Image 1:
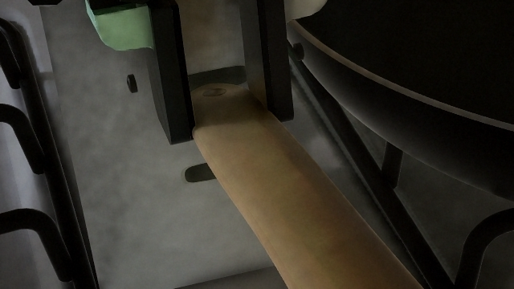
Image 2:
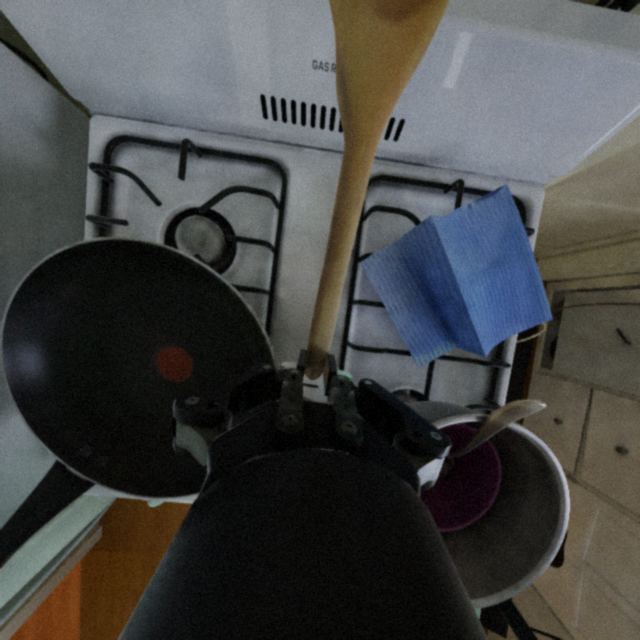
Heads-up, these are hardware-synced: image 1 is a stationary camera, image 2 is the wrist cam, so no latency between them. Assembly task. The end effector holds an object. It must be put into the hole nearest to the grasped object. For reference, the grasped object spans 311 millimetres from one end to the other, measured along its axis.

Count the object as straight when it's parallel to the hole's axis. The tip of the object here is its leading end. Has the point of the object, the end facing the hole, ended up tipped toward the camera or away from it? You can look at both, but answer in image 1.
Away from it
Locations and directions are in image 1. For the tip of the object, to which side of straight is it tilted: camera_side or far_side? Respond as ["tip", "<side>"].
["tip", "far_side"]
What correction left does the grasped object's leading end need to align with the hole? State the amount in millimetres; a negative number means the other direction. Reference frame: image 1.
-1.8
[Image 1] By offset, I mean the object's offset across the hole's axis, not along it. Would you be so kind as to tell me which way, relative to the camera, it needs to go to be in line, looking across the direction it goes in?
Away from the camera
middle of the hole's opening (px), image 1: (211, 80)
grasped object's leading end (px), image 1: (209, 93)
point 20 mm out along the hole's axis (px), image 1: (228, 123)
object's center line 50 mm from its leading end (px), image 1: (252, 149)
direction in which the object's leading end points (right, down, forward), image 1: [-0.24, -0.29, 0.93]
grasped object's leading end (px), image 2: (312, 378)
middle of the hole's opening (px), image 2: (308, 385)
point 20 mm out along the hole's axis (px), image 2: (311, 365)
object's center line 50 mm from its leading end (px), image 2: (320, 333)
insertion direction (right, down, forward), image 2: [-0.19, 0.98, 0.06]
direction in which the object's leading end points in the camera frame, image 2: [-0.17, 0.90, 0.41]
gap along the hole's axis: 8.5 mm
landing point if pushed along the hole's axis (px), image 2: (310, 386)
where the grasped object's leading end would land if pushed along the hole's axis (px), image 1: (202, 75)
